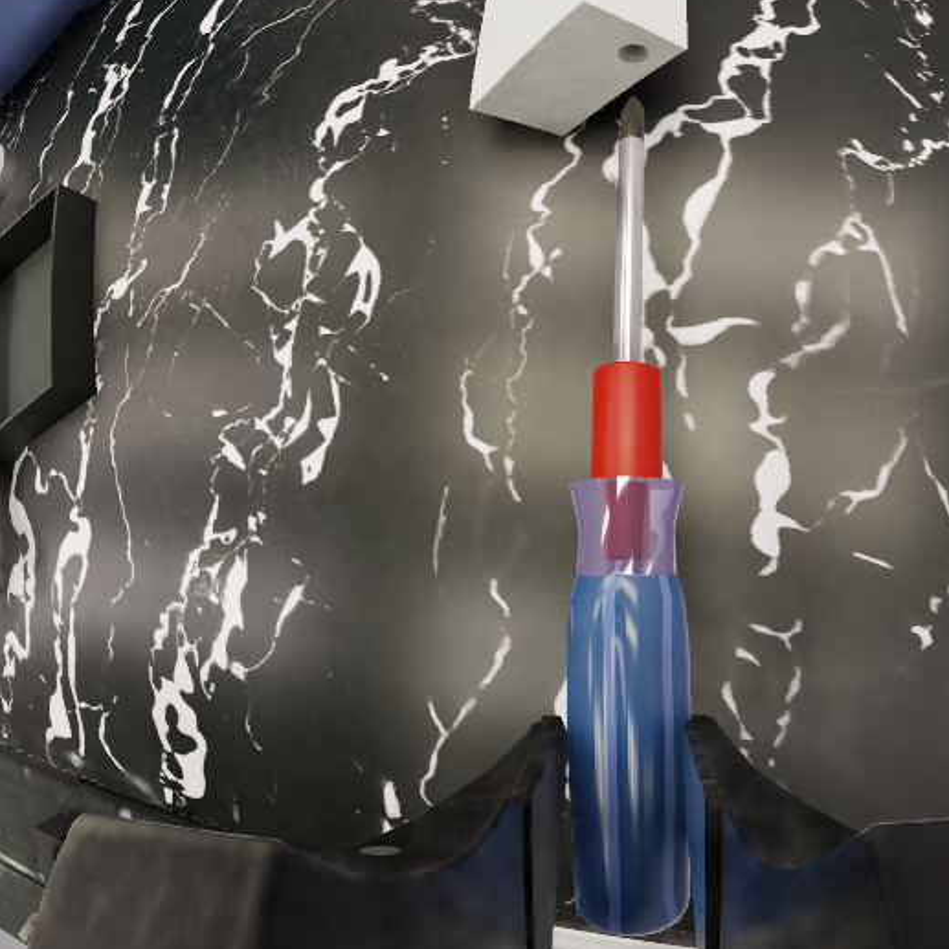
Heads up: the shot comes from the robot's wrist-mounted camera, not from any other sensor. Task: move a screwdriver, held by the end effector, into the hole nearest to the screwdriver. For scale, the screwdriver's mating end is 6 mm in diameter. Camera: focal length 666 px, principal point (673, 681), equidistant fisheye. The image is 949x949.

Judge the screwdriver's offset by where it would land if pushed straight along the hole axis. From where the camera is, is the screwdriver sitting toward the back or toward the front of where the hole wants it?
front
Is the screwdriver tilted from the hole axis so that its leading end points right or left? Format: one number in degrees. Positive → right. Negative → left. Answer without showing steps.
0
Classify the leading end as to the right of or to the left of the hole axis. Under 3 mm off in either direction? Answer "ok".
ok
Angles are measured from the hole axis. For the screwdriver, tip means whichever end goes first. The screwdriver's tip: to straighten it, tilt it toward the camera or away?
Toward, by 3°.
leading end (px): (632, 97)
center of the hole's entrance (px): (633, 53)
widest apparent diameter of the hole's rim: 33 px
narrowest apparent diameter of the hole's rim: 19 px
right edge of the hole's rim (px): (649, 53)
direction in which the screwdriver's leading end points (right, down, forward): [0.00, -0.99, -0.16]
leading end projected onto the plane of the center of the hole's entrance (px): (634, 47)
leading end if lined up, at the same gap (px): (632, 103)
